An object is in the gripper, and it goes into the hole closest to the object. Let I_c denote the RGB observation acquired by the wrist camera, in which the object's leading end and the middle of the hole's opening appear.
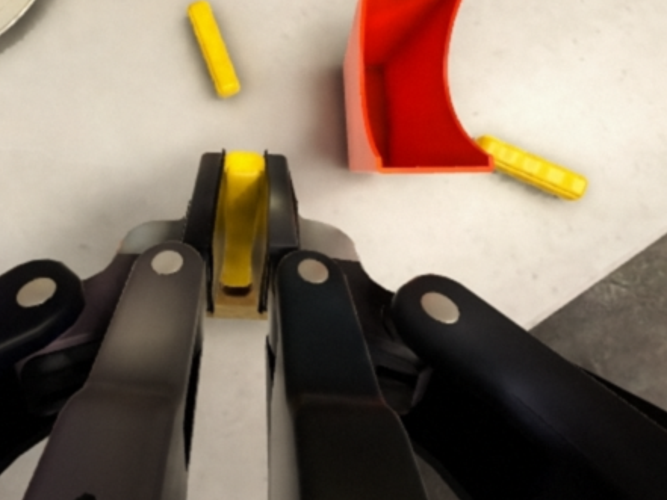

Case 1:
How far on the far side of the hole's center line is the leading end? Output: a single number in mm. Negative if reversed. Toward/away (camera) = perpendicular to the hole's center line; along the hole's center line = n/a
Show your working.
Leading end at [236, 276], hole at [236, 282]
Gap along the axis ≈ 29.8 mm
Pushed straight in, it lands at [234, 305]
Its miss has a component of 23.1 px closer to the camera
Scale that way ≈ 2.32 px/mm
Offset = 23.1 / 2.32 = 10.0 mm
Answer: -10.0
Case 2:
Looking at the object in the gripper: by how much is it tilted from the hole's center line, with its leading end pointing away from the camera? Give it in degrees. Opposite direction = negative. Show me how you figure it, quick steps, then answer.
If it were straight, the object would be seen about 23° from end-on
It's seen about 34° from end-on
Its rear end leans 34 - 23 = 11° farther from the camera, so its leading end points closer to the camera
Answer: -11
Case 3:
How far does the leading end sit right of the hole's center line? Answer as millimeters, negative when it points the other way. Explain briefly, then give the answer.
Leading end at [236, 276], hole at [236, 282]
Gap along the axis ≈ 29.8 mm
Pushed straight in, it lands at [234, 305]
Its miss has a component of 0.6 px left
Scale that way ≈ 2.3 px/mm
Offset = 0.6 / 2.3 = 0.3 mm
Answer: -0.3
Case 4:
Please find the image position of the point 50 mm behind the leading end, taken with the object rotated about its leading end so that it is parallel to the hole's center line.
[241, 194]
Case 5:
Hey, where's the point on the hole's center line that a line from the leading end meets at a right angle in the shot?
[238, 251]
